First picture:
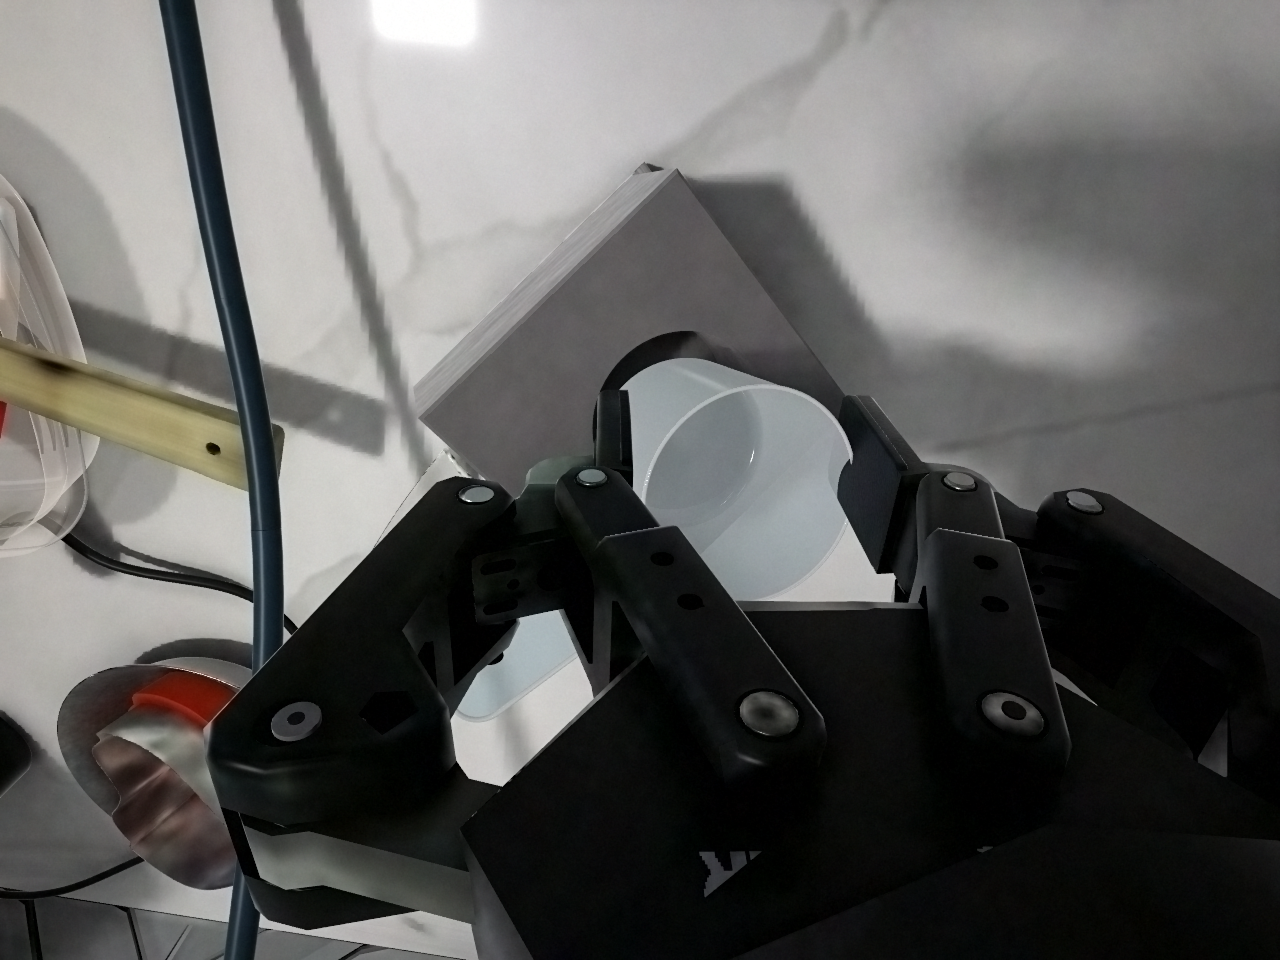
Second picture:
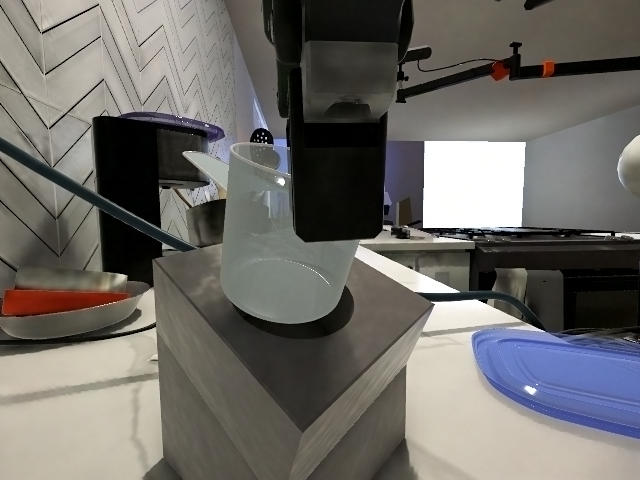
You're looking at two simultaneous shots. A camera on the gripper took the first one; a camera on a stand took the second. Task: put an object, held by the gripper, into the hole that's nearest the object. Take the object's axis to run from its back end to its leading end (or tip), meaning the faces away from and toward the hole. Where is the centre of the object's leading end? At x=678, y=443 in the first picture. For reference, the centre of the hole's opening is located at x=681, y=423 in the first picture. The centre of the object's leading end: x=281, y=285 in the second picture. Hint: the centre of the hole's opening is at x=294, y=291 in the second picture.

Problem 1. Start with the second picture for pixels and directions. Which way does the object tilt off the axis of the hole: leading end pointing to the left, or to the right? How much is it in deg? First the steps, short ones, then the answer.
Leading end at x=281, y=285
20 mm back along its center line: x=291, y=239
If it were straight, that would be at x=290, y=239
The difference has a component of 1.3 px to the right
At about 2.84 px/mm, that's 1.3 / 2.84 = 0.5 mm
Its back end leans asin(0.5 / 20) = 1° that way, so its leading end points to the left
So: left, 1°
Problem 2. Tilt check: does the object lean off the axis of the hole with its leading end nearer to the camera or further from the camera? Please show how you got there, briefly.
Leading end at x=281, y=285
20 mm back along its center line: x=291, y=239
If it were straight, that would be at x=290, y=239
The difference has a component of 0.7 px further from the camera
At about 1.27 px/mm, that's 0.7 / 1.27 = 0.6 mm
Its back end leans asin(0.6 / 20) = 2° that way, so its leading end points nearer to the camera
So: nearer
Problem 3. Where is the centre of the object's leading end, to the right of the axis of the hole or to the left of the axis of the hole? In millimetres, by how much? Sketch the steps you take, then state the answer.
Leading end at x=281, y=285, hole at x=294, y=291
Gap along the axis ≈ 1.4 mm
Pushed straight in, it lands at x=281, y=288
Its miss has a component of 13.2 px to the left
Scale that way ≈ 2.61 px/mm
Offset = 13.2 / 2.61 = 5.1 mm
So: left, 5.1 mm
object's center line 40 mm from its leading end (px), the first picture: x=738, y=488
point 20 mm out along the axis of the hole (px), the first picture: x=710, y=443
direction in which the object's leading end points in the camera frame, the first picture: [-0.27, -0.29, 0.92]
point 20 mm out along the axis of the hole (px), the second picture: x=303, y=246
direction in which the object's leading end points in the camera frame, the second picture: [-0.23, 0.89, 0.40]
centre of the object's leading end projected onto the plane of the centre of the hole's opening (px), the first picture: x=676, y=442
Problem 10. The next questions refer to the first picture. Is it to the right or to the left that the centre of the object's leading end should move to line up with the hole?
right
